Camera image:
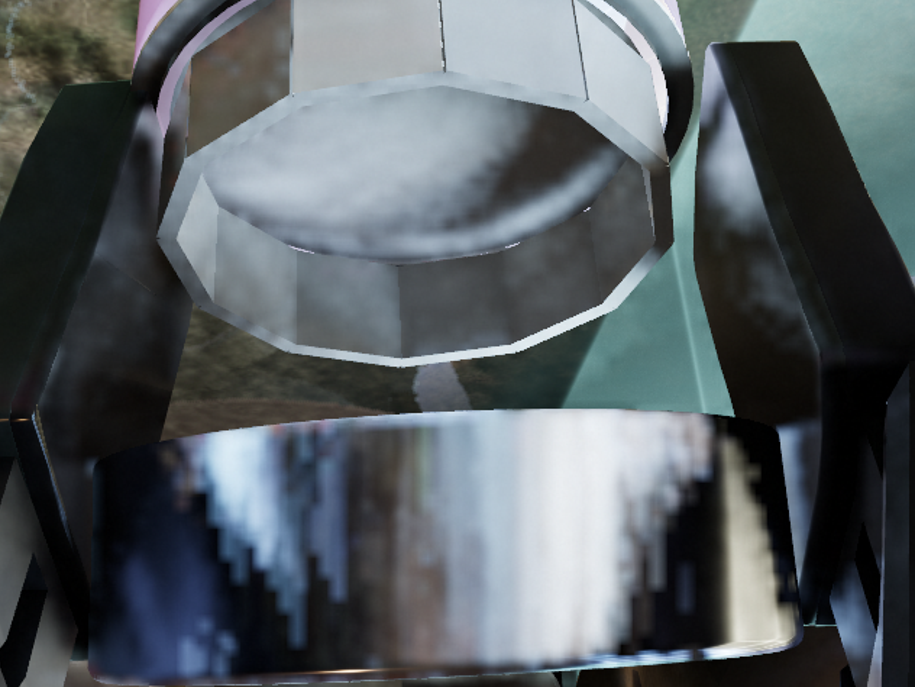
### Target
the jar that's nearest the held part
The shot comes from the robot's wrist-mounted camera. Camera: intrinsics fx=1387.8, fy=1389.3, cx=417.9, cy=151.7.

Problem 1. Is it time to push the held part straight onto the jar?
Not yet. Tilt the held part's rear end 19.1 deg toward the camera, pivoting on its leading end. Then slide it straight on.

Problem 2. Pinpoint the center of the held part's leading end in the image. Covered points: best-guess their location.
(436, 456)

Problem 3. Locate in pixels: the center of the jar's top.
(418, 241)

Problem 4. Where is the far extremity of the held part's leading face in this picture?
(437, 485)

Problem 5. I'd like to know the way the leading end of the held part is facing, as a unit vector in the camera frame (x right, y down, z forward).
[-0.05, -0.95, 0.31]

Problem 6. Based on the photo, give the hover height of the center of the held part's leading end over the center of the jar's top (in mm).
17.1 mm

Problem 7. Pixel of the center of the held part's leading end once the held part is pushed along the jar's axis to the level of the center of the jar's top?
(423, 237)
